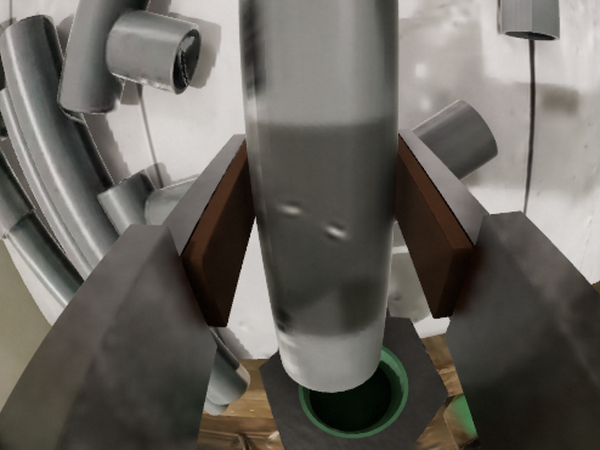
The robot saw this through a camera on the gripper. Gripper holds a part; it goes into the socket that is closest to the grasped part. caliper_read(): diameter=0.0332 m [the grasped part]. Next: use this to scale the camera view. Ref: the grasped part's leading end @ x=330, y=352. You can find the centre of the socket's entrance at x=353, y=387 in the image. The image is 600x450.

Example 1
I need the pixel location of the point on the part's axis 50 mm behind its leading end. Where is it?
x=325, y=228
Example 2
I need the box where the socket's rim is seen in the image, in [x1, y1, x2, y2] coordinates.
[303, 342, 403, 433]
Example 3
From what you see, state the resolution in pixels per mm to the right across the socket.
2.9
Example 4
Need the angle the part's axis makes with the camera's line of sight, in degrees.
36.8°
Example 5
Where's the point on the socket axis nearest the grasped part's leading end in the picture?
x=355, y=384
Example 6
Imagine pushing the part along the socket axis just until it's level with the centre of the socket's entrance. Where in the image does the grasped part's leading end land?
x=331, y=358
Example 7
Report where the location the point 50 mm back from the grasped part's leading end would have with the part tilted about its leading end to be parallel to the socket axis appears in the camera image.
x=326, y=300
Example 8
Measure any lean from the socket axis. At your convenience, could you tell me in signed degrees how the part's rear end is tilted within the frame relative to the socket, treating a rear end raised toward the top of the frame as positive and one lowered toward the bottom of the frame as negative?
+24.6°
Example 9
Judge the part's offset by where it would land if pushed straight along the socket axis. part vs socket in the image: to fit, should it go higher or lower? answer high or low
low
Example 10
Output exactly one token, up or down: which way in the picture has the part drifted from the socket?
up
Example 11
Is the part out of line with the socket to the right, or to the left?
left
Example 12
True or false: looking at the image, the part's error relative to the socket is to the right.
False
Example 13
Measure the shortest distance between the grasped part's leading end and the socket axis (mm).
14 mm
